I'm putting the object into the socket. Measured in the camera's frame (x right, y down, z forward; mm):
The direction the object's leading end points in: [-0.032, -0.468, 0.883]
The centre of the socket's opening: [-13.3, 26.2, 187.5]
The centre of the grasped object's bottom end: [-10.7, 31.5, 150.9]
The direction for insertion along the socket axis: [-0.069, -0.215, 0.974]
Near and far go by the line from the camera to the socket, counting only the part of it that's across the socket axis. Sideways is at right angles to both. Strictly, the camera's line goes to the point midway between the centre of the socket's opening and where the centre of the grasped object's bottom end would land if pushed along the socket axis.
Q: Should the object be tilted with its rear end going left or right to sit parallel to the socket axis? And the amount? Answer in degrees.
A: Right, 2°
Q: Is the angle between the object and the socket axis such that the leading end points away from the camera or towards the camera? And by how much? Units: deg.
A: Towards, 15°
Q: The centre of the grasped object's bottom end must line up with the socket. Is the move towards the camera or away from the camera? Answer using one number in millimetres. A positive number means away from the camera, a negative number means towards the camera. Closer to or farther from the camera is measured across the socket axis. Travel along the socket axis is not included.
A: 2.8
